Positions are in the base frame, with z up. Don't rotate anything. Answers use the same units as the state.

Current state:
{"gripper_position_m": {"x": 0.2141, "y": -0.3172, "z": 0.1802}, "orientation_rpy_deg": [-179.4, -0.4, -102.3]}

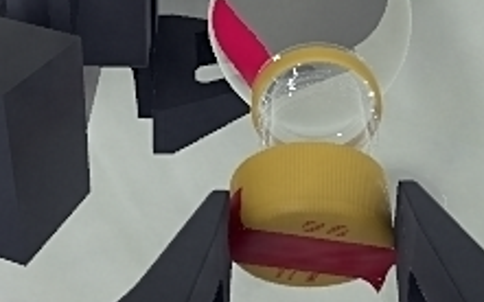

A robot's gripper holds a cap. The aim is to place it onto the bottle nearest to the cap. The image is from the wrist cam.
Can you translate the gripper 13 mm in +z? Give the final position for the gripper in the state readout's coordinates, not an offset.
{"x": 0.2141, "y": -0.3172, "z": 0.1932}
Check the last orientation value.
[-179.4, -0.4, -102.3]
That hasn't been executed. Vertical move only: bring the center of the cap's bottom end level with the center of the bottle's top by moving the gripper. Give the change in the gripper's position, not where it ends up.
{"x": 0.0000, "y": 0.0000, "z": -0.0198}
